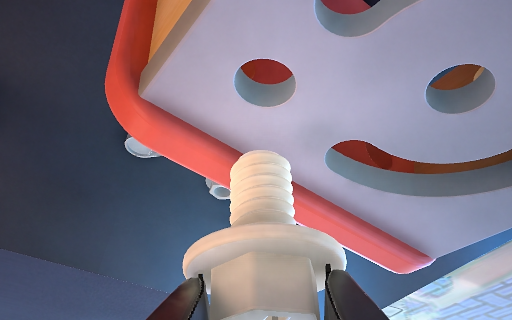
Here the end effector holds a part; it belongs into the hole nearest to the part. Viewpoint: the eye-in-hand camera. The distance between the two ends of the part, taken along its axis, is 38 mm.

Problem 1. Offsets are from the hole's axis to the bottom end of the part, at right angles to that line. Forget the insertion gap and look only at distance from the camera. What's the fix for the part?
Move it toward the camera.
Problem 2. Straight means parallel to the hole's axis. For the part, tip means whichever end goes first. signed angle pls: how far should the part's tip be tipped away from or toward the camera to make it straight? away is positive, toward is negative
+3°
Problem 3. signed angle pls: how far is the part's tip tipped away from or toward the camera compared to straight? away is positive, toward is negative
-3°
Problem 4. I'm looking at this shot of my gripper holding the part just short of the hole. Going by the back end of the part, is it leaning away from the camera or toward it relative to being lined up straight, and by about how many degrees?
Away from the camera, 3°
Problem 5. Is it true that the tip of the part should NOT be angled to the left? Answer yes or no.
yes
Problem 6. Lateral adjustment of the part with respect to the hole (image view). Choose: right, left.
Left
